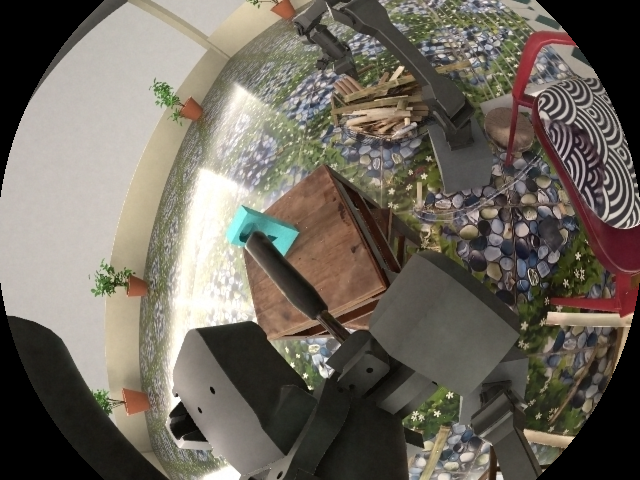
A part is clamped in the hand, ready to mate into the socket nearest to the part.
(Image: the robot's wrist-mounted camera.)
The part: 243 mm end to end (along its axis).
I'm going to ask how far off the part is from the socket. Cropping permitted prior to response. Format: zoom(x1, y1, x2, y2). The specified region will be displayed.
zoom(200, 210, 310, 320)
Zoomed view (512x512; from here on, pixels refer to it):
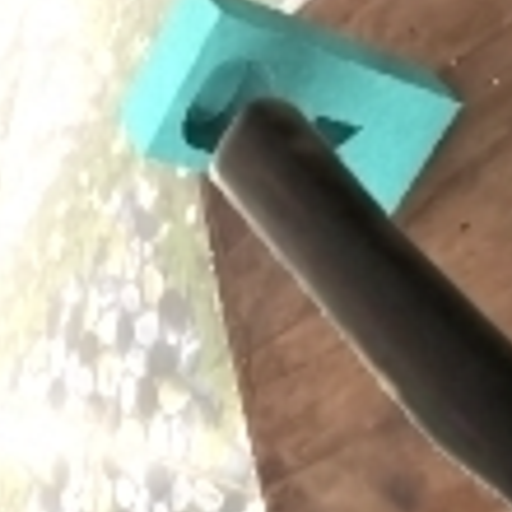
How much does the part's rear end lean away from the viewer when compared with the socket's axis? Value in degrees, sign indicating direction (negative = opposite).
1
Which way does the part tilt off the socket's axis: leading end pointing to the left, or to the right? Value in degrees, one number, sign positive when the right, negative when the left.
-2
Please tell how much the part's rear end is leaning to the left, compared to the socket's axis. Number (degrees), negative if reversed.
-2
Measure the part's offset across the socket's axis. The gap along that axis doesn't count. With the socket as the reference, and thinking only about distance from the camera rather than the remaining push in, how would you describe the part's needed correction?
Further from the camera
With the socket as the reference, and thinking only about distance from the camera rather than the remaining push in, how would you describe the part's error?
Closer to the camera than the target
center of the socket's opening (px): (228, 106)
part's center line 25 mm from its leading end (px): (297, 193)
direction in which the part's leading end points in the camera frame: [-0.63, -0.53, 0.56]
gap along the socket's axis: 23.9 mm
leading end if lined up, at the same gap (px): (263, 152)
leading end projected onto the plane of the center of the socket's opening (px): (218, 94)
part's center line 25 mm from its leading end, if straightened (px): (293, 194)
